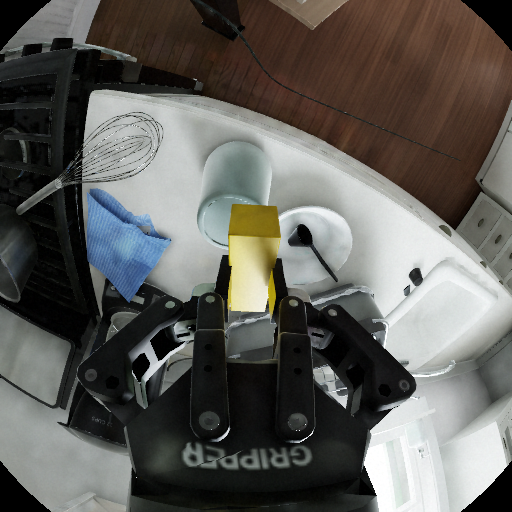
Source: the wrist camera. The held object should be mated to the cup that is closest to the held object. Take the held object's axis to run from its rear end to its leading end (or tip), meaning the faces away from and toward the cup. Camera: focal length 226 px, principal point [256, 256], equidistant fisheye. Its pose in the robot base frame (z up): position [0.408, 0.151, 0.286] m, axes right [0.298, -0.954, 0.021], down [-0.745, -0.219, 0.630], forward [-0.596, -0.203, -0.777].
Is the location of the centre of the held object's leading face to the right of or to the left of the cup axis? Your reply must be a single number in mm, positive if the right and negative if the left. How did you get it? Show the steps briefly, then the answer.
Leading end at [250, 251], cup at [230, 223]
Gap along the axis ≈ 32.3 mm
Pushed straight on, it lands at [250, 227]
Its miss has a component of 20.0 px to the right
Scale that way ≈ 1.22 px/mm
Offset = 20.0 / 1.22 = 16.4 mm
Answer: 16.4

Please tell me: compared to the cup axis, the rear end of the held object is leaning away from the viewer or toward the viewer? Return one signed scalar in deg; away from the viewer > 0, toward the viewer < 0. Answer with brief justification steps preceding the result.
If it were straight, the held object would be seen about 38° from end-on
It's seen about 48° from end-on
Its rear end leans 48 - 38 = 10° away from the viewer, so its leading end points toward the viewer
Answer: 10

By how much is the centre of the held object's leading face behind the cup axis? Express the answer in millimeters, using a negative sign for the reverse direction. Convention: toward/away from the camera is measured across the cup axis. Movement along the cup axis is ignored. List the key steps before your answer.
Leading end at [250, 251], cup at [230, 223]
Gap along the axis ≈ 32.3 mm
Pushed straight on, it lands at [250, 227]
Its miss has a component of 2.8 px away from the viewer
Scale that way ≈ 1.04 px/mm
Offset = 2.8 / 1.04 = 2.7 mm
Answer: 2.7

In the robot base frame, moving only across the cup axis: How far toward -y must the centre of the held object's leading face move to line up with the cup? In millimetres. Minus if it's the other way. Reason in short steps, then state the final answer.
Move to the right ≈ -16.3 mm, along [0.21, -0.98, 0.00]
Move away from the viewer ≈ -2.7 mm, along [-0.98, -0.21, 0.00]
y: -16.3 × -0.98 + -2.7 × -0.21 = 16.5 mm
Answer: -16.5

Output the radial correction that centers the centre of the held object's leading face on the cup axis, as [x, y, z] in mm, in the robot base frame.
[-0.8, 16.5, 0.0]

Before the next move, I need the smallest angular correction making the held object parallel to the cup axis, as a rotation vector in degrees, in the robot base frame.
[-2, 10, 0]
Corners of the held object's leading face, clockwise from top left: [231, 202], [277, 205], [263, 284], [232, 283]
